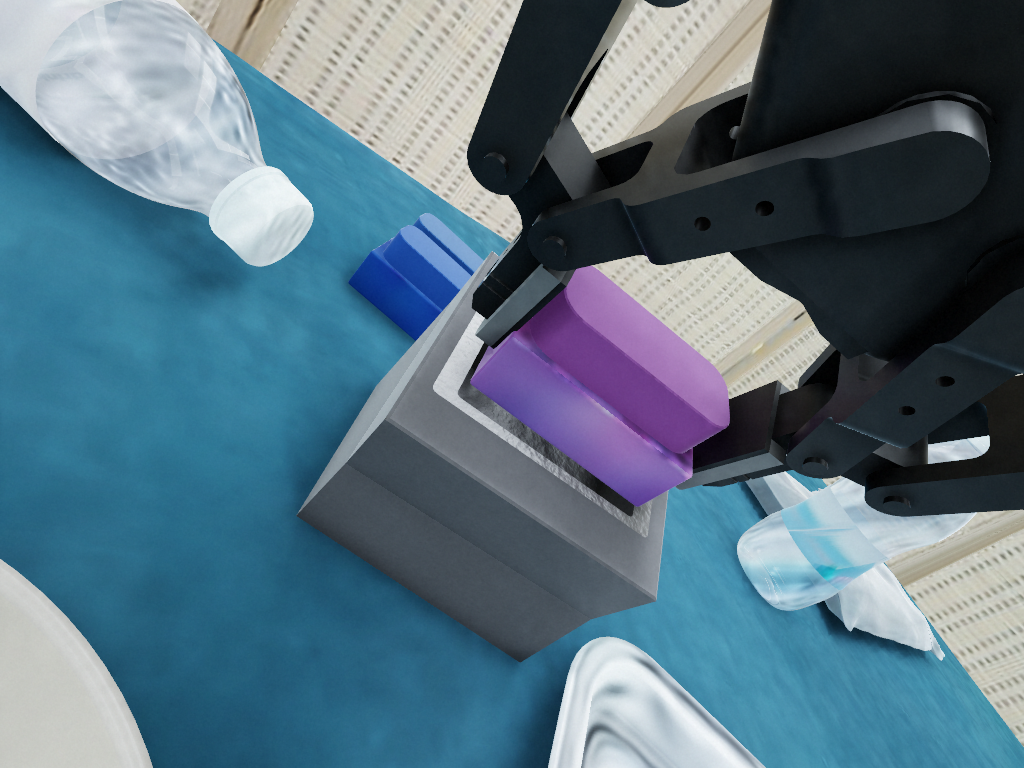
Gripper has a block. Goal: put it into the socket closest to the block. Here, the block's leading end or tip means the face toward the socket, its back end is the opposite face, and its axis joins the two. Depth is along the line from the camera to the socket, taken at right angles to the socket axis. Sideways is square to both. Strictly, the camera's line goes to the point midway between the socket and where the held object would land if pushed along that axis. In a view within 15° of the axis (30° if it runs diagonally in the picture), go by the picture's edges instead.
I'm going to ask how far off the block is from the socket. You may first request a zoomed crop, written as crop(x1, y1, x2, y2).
crop(390, 240, 770, 620)
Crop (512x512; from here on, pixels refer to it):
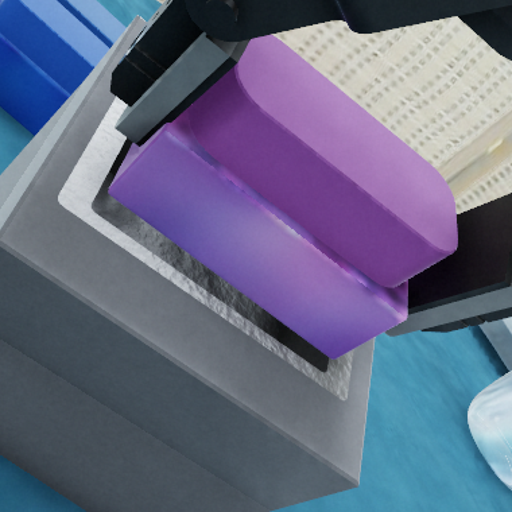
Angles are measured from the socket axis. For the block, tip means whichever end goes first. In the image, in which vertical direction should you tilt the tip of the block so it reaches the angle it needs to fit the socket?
Up
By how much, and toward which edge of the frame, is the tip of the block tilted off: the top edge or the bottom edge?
2° toward the bottom edge
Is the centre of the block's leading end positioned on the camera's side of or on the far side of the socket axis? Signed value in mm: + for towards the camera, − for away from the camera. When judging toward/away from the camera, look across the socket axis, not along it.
0
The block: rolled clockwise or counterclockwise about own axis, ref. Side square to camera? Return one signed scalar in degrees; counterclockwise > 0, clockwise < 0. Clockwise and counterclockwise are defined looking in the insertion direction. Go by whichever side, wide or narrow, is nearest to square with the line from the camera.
23
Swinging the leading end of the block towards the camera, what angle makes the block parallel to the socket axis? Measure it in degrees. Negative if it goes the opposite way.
-4
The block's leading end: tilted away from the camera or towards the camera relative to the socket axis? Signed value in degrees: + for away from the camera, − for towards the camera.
-4
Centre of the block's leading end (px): [237, 234]
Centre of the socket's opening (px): [230, 241]
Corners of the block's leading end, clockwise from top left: [147, 112], [343, 266], [332, 364], [104, 194]
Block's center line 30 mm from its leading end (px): [335, 158]
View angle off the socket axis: 48°
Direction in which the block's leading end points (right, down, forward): [-0.57, 0.53, 0.63]
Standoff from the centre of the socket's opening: 2 mm
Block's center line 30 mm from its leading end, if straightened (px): [333, 166]
